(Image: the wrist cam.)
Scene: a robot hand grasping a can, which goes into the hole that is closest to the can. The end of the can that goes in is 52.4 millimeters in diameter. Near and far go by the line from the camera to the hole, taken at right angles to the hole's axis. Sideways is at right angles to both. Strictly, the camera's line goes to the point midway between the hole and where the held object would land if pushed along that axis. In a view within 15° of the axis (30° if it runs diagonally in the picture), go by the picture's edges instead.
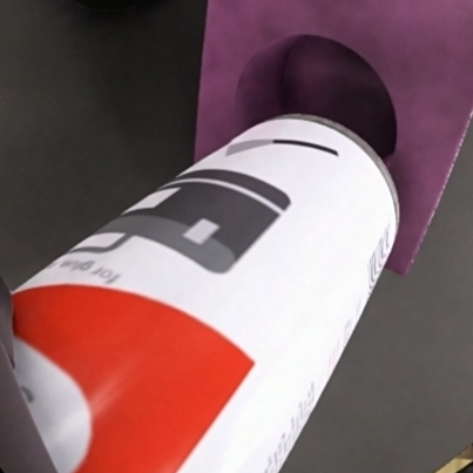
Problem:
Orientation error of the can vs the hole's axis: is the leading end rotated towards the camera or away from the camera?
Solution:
away

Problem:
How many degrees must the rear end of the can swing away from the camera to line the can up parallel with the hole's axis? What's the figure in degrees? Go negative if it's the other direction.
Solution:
+4

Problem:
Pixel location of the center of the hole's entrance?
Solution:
(309, 123)

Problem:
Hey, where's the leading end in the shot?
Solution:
(308, 203)

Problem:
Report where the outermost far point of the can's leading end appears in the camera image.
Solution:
(255, 247)

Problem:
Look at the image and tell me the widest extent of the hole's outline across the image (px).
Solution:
178

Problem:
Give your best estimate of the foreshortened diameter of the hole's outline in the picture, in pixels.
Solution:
151

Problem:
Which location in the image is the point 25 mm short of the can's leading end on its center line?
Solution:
(268, 249)

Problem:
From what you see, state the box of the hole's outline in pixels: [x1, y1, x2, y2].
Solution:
[234, 34, 397, 203]

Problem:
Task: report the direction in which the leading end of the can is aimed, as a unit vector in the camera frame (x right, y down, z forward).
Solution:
[0.42, -0.43, 0.80]

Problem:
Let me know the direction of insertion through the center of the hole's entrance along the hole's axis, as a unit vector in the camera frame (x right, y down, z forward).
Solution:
[0.47, -0.45, 0.76]

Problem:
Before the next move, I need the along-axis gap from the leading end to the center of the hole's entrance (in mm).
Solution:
18.1

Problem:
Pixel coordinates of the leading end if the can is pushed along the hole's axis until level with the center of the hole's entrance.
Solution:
(332, 177)
